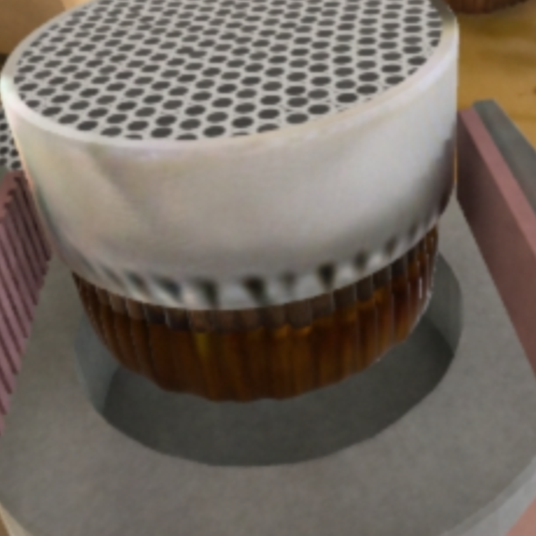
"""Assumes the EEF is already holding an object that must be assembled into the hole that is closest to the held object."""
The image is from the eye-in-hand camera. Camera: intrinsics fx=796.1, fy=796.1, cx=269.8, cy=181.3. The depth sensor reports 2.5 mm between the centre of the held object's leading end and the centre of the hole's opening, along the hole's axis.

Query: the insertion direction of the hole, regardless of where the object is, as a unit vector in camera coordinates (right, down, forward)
[0.12, 0.84, 0.53]

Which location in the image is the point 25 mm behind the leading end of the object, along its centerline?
x=246, y=178

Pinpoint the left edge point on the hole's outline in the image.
x=74, y=338

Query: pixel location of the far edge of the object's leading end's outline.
x=245, y=182

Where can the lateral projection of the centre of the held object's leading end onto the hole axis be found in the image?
x=265, y=297

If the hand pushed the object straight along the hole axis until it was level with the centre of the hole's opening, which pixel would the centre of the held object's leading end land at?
x=261, y=281

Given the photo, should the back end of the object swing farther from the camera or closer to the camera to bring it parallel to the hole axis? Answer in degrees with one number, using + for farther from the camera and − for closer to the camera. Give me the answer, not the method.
+1

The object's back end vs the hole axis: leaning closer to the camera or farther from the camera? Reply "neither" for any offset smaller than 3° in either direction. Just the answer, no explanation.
neither

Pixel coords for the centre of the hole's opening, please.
x=266, y=306

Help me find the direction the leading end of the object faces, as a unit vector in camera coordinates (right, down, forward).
[0.11, 0.83, 0.54]

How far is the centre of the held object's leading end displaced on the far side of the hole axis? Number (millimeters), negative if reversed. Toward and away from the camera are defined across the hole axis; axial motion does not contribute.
+8

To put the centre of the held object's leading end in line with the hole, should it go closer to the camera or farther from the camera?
closer

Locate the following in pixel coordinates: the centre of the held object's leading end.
x=260, y=273

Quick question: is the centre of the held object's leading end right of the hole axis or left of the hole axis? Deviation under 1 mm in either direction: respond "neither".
neither

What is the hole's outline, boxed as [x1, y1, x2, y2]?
[74, 198, 463, 466]
